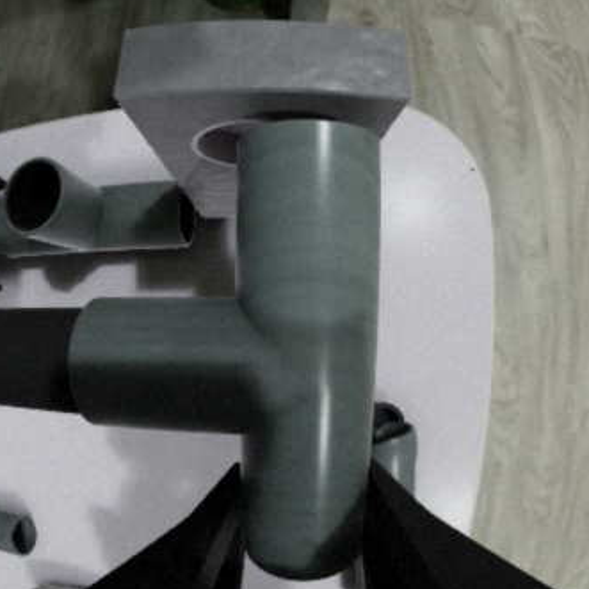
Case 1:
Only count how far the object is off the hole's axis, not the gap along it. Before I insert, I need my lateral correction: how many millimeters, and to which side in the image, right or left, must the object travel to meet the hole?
12.3 mm, left

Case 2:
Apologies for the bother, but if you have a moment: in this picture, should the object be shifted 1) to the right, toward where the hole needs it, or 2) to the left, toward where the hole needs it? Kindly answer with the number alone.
2

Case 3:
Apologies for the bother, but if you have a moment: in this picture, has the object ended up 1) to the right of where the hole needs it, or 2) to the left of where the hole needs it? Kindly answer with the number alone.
1

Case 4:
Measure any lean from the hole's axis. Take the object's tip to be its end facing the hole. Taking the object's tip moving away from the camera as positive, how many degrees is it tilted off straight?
-7°

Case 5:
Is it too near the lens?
Yes
